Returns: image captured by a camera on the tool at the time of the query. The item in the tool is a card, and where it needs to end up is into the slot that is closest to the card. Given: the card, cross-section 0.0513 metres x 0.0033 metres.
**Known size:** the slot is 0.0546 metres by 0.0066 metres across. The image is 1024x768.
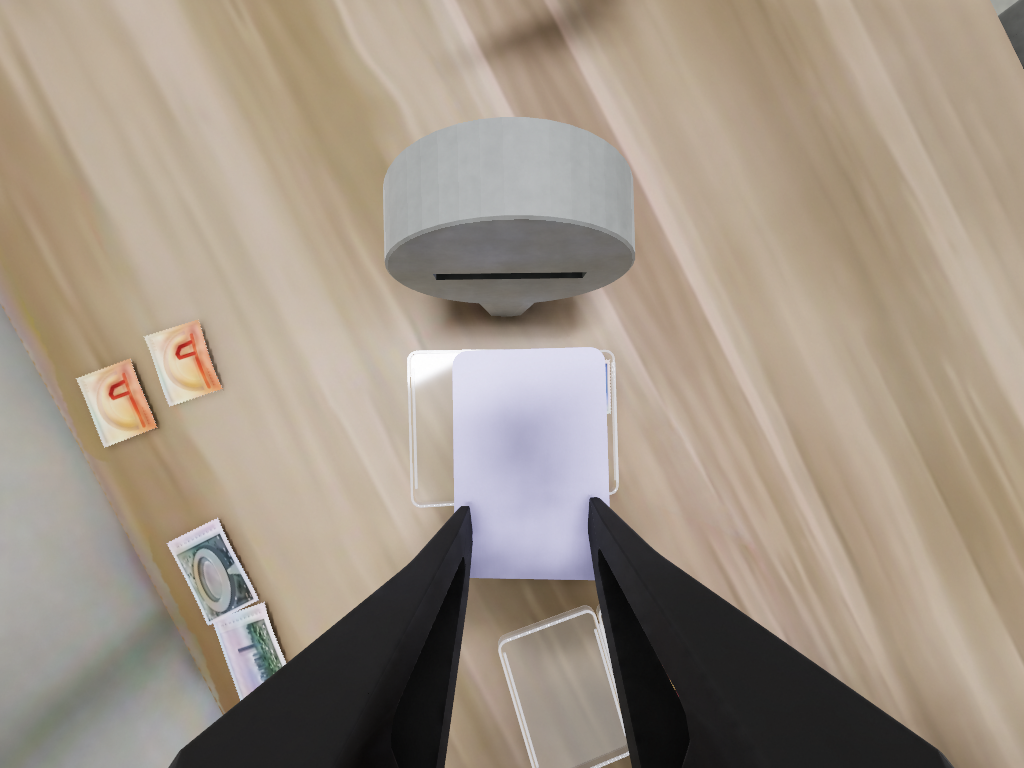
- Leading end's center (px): [527, 349]
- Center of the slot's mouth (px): [510, 276]
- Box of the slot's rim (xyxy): [432, 272, 587, 279]
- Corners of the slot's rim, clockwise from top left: [432, 274], [587, 272], [582, 278], [436, 279]
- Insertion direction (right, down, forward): [-0.03, -1.00, 0.01]
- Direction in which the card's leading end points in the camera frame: [-0.02, -1.00, 0.04]
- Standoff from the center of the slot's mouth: 27.6 mm
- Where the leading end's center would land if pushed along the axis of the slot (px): [525, 268]
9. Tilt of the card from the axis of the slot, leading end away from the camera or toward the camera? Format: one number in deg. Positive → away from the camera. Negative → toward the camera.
2
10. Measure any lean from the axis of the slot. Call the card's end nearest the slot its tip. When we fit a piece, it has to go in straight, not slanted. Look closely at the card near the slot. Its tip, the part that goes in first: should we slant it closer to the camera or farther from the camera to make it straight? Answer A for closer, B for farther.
A
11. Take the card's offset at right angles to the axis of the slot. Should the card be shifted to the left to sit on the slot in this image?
Yes
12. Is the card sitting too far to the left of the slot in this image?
No
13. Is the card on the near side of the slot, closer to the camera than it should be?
Yes
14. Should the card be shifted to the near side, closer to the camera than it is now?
No
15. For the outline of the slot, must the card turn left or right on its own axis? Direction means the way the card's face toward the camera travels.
Right
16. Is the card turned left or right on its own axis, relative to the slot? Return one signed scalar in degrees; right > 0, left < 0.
-6
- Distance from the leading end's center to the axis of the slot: 8.8 mm
